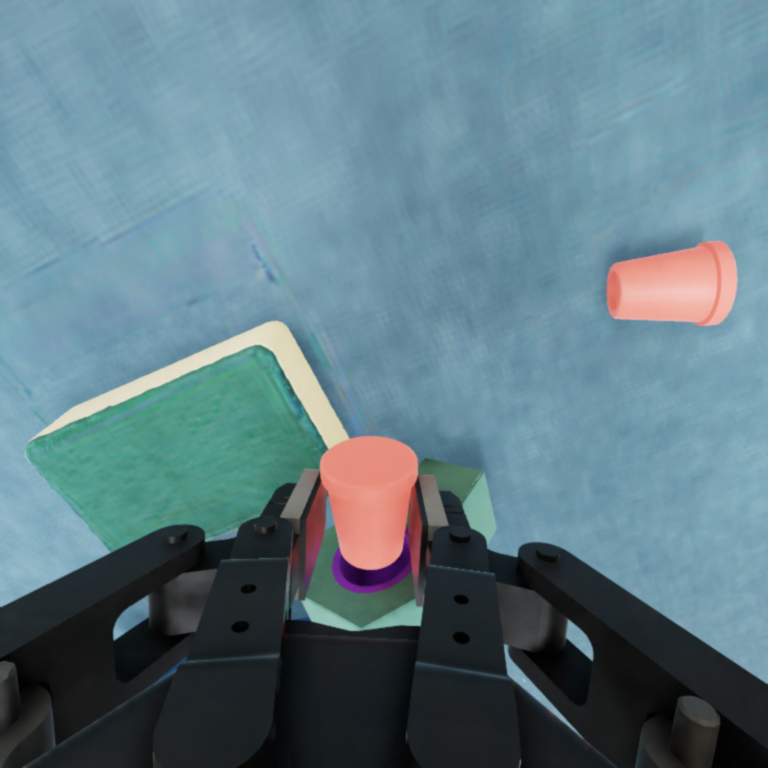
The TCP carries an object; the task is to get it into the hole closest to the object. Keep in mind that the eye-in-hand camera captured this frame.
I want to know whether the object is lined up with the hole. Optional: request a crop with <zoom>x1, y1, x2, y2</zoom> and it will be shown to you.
<zoom>210, 418, 560, 768</zoom>
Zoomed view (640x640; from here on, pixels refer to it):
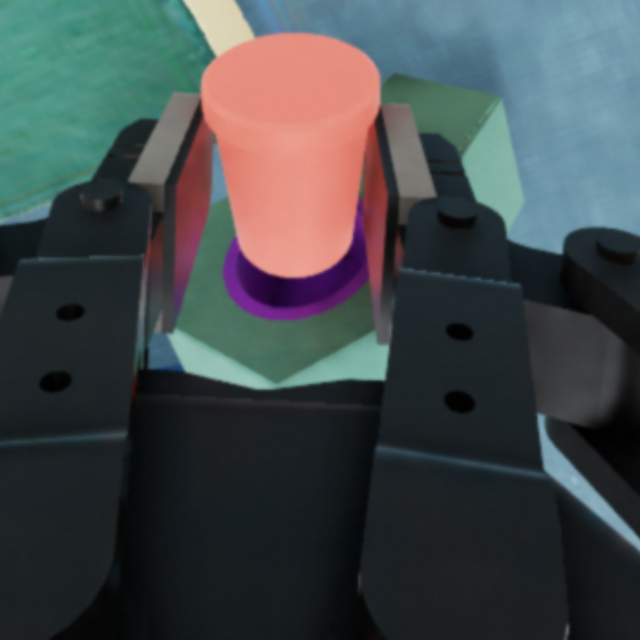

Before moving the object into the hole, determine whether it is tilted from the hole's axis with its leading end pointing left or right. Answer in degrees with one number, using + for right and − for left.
-14

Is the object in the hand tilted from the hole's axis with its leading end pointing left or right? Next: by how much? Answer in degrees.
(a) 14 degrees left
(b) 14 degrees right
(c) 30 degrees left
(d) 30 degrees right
a

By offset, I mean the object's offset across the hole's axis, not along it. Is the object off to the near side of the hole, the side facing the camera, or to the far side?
near

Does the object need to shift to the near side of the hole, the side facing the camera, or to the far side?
far

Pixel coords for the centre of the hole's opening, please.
(303, 249)

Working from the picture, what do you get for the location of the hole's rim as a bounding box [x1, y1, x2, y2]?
[236, 199, 370, 307]

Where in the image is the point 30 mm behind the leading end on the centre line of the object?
(291, 95)

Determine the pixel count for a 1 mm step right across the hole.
5.1

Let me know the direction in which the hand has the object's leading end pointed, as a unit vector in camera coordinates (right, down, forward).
[0.01, 0.92, 0.40]

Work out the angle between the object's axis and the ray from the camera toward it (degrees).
48 degrees

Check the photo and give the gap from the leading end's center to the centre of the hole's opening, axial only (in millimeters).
14 mm

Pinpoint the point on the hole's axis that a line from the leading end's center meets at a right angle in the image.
(283, 195)

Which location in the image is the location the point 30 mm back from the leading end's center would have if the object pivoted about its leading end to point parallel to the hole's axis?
(245, 104)

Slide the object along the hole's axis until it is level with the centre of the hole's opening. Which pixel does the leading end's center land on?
(316, 293)
